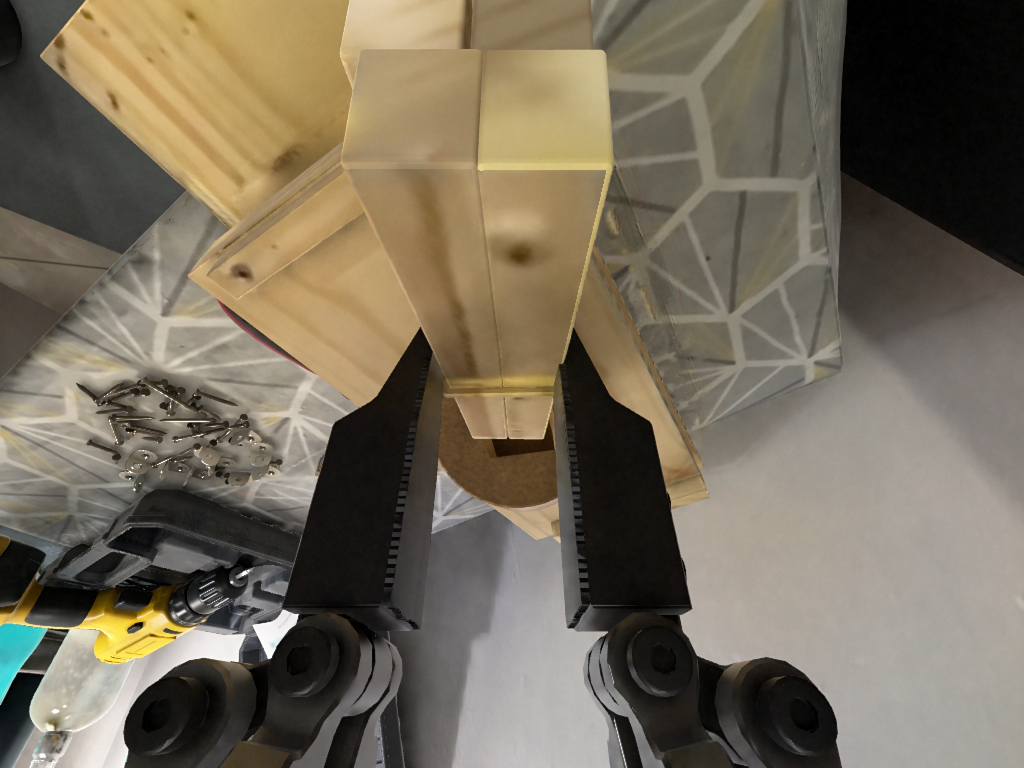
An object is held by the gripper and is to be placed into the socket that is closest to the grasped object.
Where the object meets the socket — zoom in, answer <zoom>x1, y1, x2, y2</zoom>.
<zoom>310, 180, 610, 480</zoom>
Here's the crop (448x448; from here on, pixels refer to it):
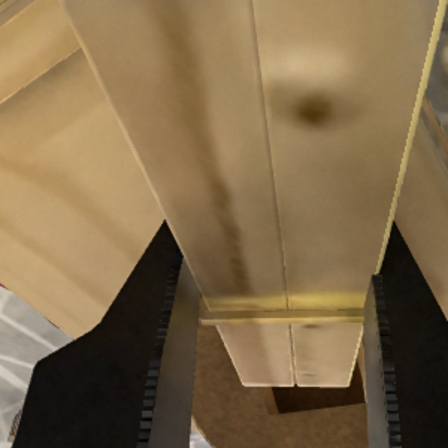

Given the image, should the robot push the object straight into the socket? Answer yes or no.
No. Tilt the object's back end 4° left, pivoting on its leading end. Roll it 7° counterclockwise, as seen from its back end. Move the object 2.6 mm right and 1.7 mm down in the image. Then guide it straight in.

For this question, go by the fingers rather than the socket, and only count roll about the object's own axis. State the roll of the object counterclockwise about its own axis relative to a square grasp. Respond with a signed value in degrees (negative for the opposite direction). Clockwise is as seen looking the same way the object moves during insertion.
-1
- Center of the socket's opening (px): (307, 353)
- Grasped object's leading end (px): (291, 330)
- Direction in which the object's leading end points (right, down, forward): [0.01, 0.32, 0.95]

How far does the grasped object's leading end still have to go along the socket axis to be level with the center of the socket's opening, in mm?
Hard to tell from nearly end-on: probably 10 to 27 mm. A side view would help.
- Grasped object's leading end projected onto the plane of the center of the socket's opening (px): (297, 347)
